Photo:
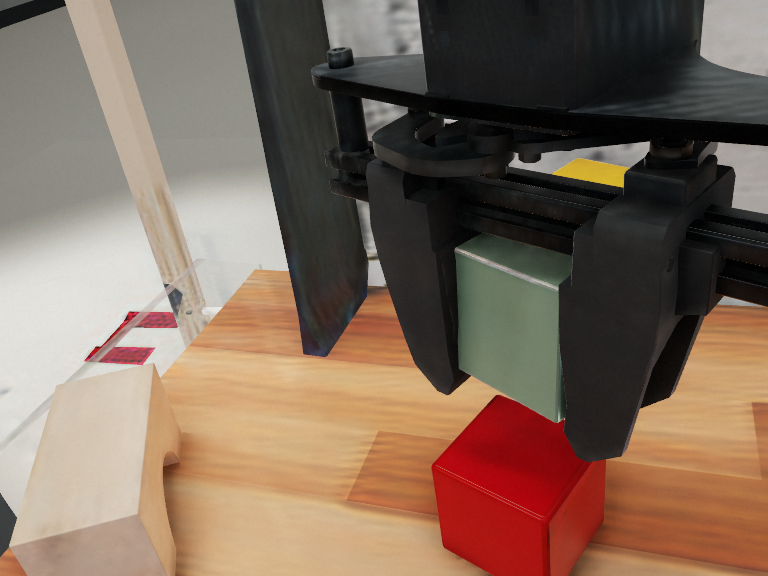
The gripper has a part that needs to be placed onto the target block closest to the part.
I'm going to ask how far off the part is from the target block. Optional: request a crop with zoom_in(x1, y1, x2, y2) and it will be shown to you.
zoom_in(370, 170, 760, 560)
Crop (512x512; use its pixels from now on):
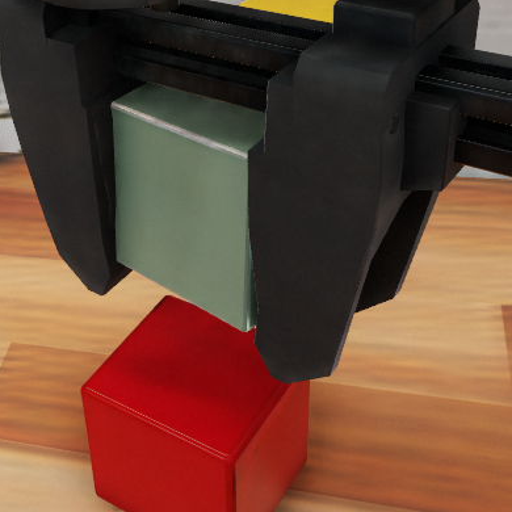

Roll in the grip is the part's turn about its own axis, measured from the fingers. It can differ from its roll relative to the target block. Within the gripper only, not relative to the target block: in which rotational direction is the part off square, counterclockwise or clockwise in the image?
Clockwise

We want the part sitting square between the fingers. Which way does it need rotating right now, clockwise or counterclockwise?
It needs rotating counterclockwise, by 8.1°.

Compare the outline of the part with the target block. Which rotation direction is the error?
Clockwise

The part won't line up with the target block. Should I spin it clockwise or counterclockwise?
Spin it 11.8° counterclockwise.

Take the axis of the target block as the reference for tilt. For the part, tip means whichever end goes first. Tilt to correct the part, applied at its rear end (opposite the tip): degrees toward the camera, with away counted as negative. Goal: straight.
5.2°

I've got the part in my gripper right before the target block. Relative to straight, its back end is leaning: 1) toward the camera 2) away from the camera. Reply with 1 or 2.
2

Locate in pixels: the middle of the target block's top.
(194, 366)

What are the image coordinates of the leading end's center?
(233, 254)

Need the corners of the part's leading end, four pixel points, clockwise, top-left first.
(104, 256), (223, 191), (367, 253), (246, 336)

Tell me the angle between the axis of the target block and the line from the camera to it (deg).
44.8°

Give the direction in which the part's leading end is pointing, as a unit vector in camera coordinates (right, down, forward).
[0.09, 0.89, 0.45]

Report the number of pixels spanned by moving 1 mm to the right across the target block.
5.8

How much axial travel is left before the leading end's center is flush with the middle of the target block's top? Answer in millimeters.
24.4 mm

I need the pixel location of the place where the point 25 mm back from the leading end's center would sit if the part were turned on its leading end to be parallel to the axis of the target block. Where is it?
(229, 120)

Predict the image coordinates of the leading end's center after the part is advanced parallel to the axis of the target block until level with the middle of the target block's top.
(236, 365)
